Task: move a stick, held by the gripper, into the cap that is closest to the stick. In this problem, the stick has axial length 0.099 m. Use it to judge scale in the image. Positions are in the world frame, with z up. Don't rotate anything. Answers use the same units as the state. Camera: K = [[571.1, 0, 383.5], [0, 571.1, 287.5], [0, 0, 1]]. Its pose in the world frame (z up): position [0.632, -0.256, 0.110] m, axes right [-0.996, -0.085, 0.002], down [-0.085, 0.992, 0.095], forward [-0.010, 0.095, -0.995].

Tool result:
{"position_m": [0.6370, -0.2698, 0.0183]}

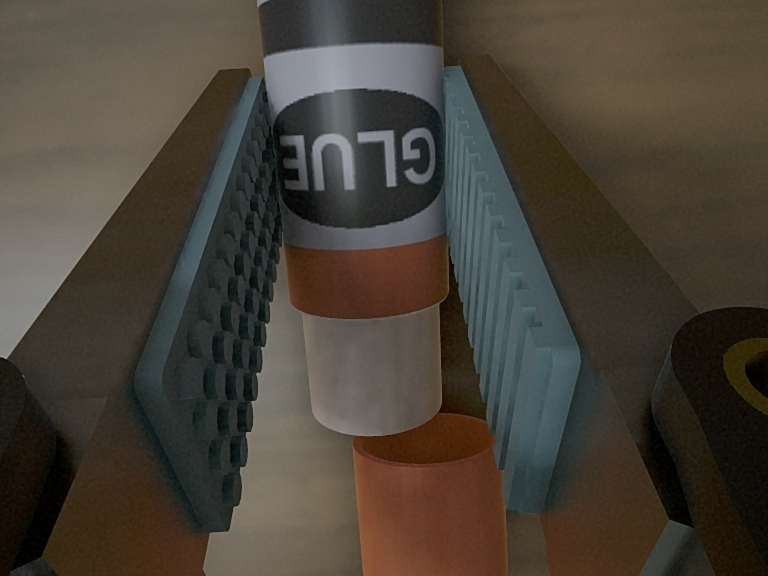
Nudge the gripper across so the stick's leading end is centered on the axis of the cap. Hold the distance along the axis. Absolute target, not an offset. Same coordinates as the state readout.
[0.6288, -0.2711, 0.0197]

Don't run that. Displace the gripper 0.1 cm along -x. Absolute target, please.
[0.6360, -0.2698, 0.0183]
